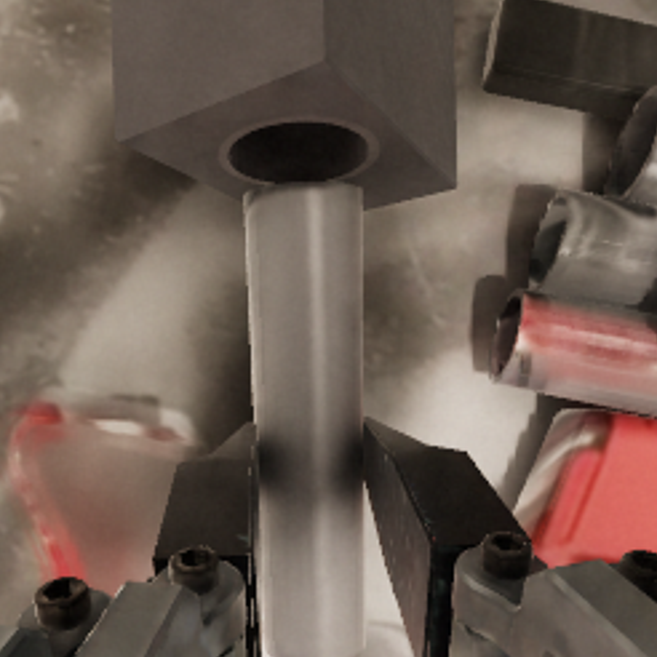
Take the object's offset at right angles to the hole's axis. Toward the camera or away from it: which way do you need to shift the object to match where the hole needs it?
Toward

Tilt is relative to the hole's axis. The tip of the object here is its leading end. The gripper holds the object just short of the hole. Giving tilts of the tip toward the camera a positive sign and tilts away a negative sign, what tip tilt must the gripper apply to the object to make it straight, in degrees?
-11°

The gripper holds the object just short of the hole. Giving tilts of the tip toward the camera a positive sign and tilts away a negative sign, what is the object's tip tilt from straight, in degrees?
+11°

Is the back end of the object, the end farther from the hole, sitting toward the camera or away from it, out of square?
Away from it
